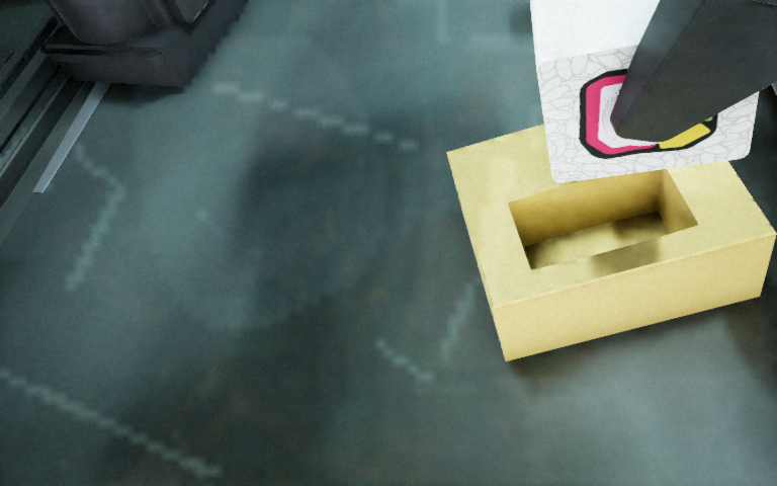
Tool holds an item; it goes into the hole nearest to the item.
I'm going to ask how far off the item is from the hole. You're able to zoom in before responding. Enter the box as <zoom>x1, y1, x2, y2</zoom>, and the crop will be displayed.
<zoom>347, 0, 777, 430</zoom>
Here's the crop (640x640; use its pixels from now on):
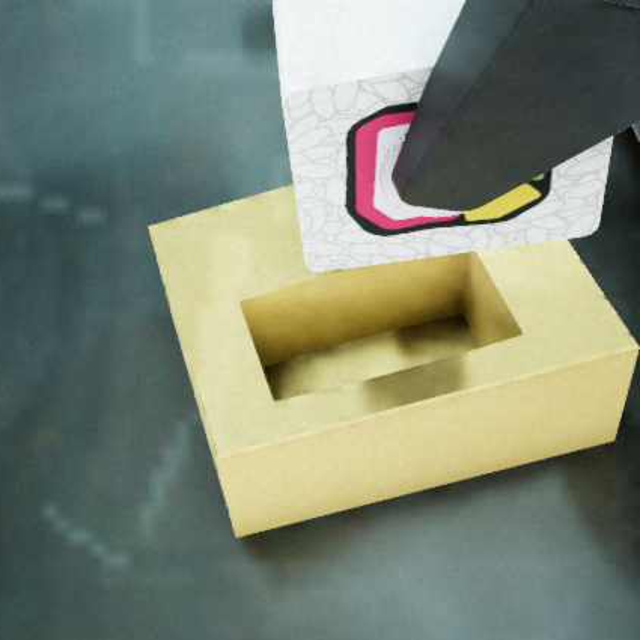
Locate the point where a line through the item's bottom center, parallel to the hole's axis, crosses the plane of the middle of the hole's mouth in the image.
[433, 303]
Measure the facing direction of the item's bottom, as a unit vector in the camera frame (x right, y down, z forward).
[0.27, 0.60, 0.75]
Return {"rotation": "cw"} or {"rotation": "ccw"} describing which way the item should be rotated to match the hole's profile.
{"rotation": "ccw"}
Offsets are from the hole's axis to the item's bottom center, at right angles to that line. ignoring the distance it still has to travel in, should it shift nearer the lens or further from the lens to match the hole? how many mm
nearer the lens, 3 mm
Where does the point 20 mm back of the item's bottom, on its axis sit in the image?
[435, 84]
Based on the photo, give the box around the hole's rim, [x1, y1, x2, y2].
[238, 235, 525, 404]
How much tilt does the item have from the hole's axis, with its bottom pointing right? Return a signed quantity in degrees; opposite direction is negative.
1
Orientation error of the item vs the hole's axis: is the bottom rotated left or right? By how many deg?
1° right
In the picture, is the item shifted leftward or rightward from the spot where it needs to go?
It's shifted rightward.
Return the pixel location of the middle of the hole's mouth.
[373, 317]
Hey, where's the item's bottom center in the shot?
[436, 202]
